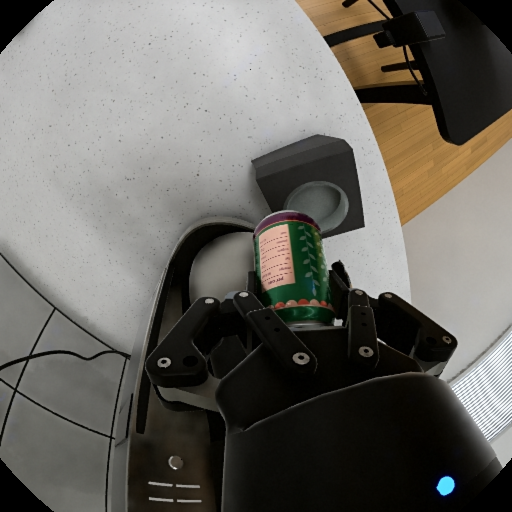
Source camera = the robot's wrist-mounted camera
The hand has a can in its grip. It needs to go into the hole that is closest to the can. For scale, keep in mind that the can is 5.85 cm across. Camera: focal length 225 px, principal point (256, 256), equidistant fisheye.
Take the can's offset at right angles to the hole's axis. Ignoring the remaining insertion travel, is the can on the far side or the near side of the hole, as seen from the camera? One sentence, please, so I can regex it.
It is on the near side.
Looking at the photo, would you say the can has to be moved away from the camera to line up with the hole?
Yes
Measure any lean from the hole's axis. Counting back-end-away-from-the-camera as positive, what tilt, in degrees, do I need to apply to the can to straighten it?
-5 degrees
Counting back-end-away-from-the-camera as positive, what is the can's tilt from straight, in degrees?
5 degrees
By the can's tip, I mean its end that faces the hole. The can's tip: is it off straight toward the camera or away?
Toward, by 5°.
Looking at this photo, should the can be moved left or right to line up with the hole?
It should be moved right.
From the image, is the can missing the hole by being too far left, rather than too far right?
Yes
